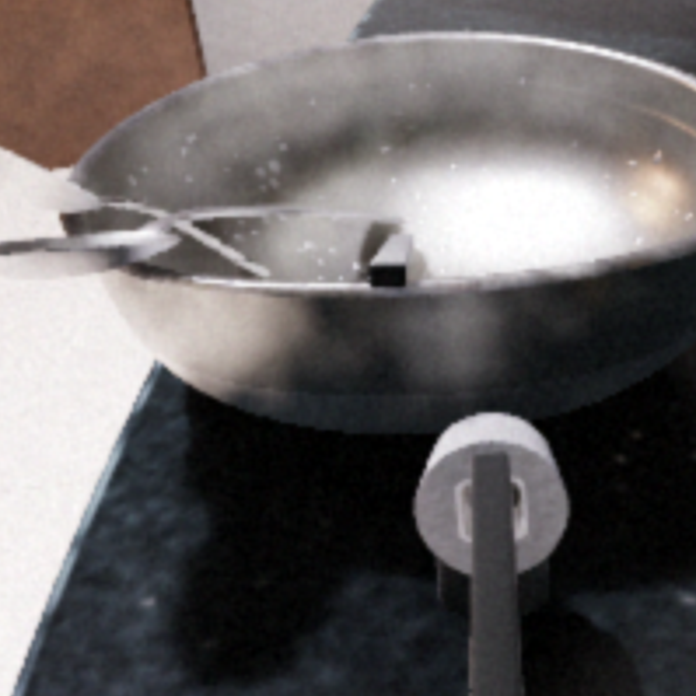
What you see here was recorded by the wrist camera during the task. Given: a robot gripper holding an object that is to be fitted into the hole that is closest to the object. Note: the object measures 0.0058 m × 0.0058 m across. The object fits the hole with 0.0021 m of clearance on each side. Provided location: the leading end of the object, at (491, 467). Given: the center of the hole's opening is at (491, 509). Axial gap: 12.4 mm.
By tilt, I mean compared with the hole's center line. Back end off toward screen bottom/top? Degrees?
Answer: Toward screen bottom, 16°
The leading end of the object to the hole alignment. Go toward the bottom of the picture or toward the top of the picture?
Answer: Down
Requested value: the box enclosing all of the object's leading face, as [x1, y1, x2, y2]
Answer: [470, 449, 512, 484]
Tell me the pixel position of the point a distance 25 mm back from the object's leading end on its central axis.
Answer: (493, 534)
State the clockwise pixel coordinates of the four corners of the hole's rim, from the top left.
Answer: (459, 484), (520, 480), (523, 535), (464, 538)
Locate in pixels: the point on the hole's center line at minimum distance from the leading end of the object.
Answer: (491, 522)
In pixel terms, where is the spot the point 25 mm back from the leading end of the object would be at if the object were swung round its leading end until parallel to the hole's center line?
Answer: (491, 490)
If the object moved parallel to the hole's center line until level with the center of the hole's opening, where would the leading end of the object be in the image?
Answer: (491, 457)
